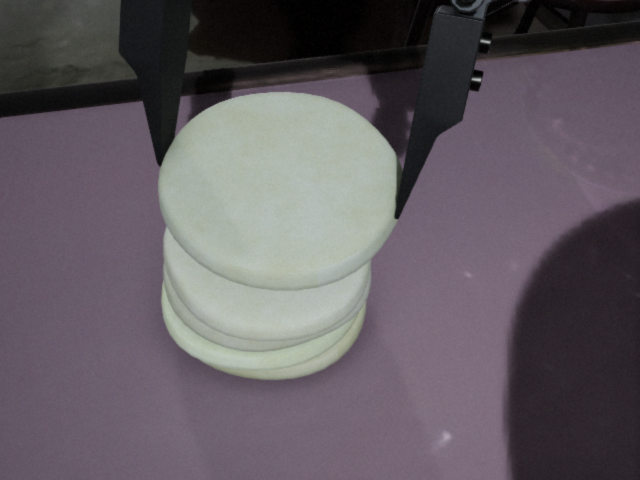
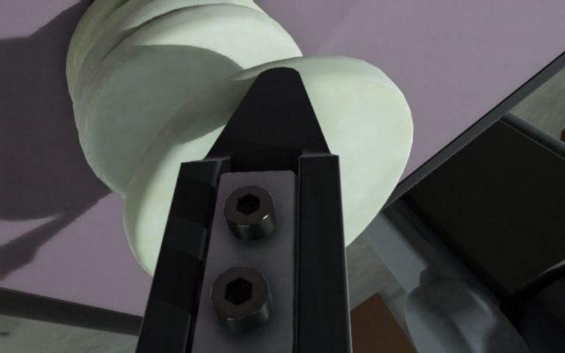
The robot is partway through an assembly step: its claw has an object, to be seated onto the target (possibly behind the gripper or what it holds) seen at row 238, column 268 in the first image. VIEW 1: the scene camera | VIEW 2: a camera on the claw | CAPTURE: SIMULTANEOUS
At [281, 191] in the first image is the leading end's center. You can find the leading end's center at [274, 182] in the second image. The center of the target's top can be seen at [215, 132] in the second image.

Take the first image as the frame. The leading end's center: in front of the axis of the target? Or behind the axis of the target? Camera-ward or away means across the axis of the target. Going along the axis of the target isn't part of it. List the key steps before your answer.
The first image: leading end at [281, 191], target at [268, 238]
The second image: leading end at [274, 182], target at [215, 132]
Let g be the gap along the axis, d the offset away from the first image's camera, and s the offset to the right in the first image
s ≈ 4.3 mm
In the first image it looks 14.6 mm out along the axis: 0.64 g + 0.77 d - 0.01 s = 14.6
In the second image it looks 7.6 mm across the axis (right is positive): -0.99 d - 0.16 s = 7.6
Solving: g = 33.0 mm, d = -8.4 mm
Final answer: In front
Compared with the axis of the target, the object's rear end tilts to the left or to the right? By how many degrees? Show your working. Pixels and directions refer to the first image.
Leading end at [281, 191]
10 mm back along its center line: [281, 168]
If it were straight, that would be at [282, 168]
The difference has a component of 0.1 px to the left
At about 3.37 px/mm, that's 0.1 / 3.37 = 0.0 mm
Its rear end leans asin(0.0 / 10) = 0° that way
Final answer: 0 degrees
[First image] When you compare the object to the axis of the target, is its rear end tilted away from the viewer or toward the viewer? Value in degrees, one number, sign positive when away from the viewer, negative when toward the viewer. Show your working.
Leading end at [281, 191]
10 mm back along its center line: [281, 168]
If it were straight, that would be at [282, 168]
The difference has a component of 0.5 px toward the viewer
At about 2.37 px/mm, that's 0.5 / 2.37 = 0.2 mm
Its rear end leans asin(0.2 / 10) = 1° that way, so its leading end points away from the viewer
Final answer: -1
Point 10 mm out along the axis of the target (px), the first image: [268, 219]
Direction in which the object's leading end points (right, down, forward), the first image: [-0.04, 0.62, 0.78]
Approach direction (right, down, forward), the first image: [-0.04, 0.64, 0.77]
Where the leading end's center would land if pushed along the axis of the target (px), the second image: [231, 109]
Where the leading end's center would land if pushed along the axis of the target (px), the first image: [281, 257]
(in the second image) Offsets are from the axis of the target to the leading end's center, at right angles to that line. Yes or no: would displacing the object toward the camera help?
No
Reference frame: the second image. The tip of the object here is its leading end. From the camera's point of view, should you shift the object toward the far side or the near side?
The far side
